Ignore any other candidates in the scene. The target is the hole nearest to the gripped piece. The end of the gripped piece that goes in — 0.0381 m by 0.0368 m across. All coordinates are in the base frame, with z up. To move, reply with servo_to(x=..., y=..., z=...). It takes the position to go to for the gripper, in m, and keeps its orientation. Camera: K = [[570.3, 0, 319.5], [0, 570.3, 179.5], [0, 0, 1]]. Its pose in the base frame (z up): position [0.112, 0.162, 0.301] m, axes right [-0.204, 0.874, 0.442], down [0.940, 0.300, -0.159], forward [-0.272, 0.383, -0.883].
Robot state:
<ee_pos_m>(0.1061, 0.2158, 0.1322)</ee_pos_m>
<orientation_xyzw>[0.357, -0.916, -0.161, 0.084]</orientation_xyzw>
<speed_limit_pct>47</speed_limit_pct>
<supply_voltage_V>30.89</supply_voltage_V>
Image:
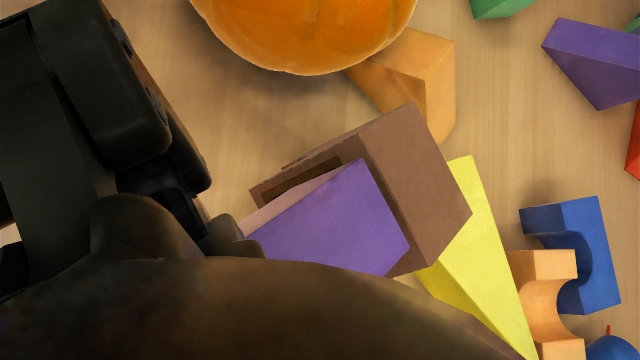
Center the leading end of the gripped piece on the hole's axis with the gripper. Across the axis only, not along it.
servo_to(x=0.1145, y=0.2095, z=0.1095)
